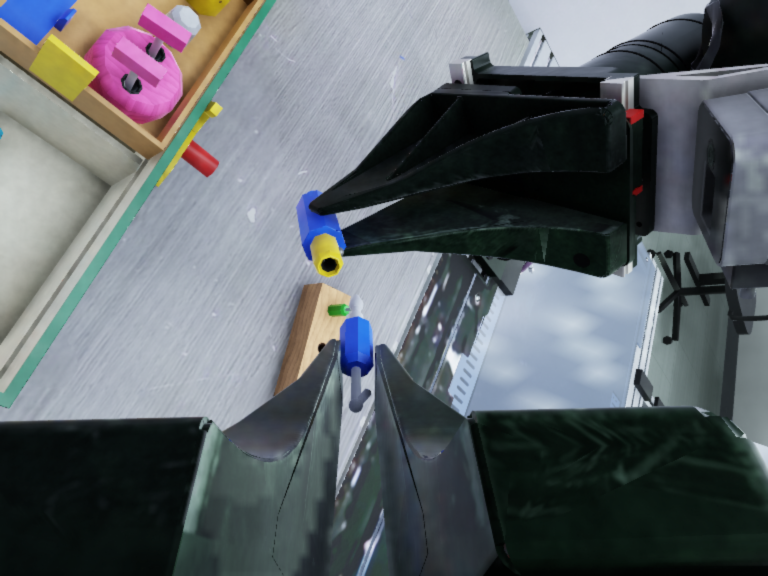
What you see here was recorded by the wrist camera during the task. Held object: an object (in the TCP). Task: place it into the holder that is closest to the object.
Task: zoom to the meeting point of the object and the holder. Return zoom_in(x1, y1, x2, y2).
zoom_in(240, 200, 430, 390)
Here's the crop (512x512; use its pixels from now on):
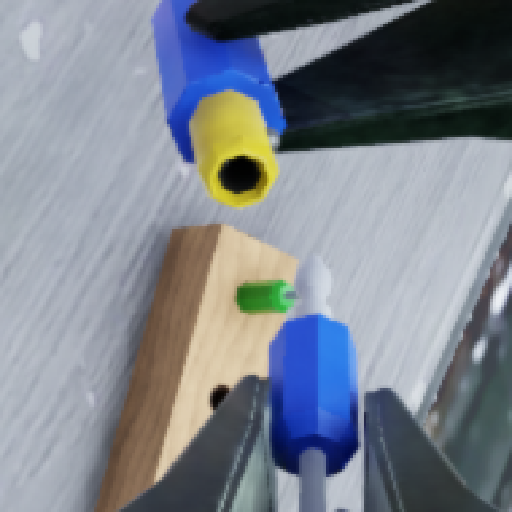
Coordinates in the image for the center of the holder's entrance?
(240, 179)
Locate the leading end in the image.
(313, 259)
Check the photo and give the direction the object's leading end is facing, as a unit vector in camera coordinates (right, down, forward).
[-0.04, -0.56, 0.83]
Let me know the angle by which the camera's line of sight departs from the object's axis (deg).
35 deg
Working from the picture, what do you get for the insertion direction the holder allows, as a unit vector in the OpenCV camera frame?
[-0.18, -0.53, 0.83]
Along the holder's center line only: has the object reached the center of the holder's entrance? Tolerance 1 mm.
No
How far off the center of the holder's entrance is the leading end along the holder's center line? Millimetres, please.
33.2 mm
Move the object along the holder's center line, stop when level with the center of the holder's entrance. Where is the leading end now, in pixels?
(281, 131)
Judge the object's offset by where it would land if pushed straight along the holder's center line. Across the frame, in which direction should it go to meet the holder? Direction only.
left
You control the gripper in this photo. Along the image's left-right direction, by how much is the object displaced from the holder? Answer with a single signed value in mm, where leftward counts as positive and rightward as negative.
-7.1 mm
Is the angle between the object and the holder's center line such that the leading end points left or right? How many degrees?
Right, 8 deg
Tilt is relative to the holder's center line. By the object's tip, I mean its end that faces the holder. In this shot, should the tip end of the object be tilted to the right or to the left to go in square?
It should be tilted to the left.
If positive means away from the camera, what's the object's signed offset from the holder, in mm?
-6.2 mm
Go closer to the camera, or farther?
Farther.
